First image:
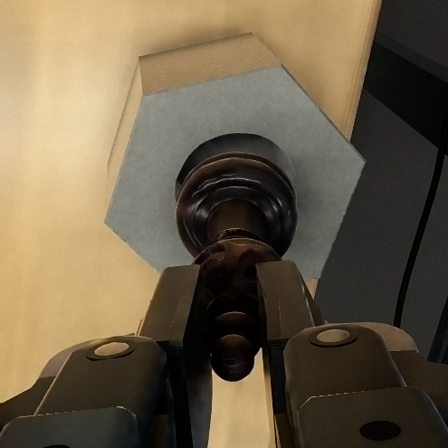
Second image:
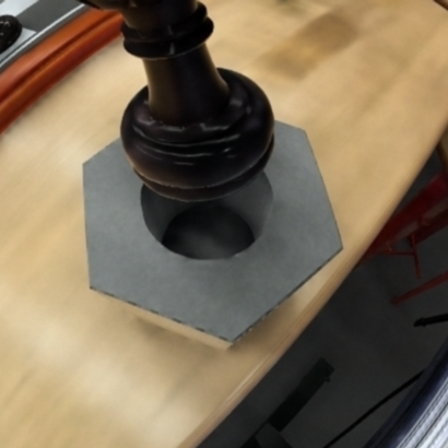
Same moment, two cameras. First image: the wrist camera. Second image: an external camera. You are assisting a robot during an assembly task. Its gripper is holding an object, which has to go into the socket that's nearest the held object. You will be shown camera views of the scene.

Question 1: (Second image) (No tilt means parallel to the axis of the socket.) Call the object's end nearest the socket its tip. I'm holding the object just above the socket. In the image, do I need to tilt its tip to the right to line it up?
No
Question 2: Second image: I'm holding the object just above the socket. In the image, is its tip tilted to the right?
Yes
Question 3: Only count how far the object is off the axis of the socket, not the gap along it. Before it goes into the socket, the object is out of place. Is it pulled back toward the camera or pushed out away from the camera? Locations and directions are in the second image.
Pushed out
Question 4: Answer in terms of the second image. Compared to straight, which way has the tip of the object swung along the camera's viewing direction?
Toward the camera
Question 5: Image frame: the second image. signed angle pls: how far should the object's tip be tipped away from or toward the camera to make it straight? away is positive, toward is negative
+3.4°
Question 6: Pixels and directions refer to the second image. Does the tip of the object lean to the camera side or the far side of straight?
It leans to the camera side, by 3.4°.
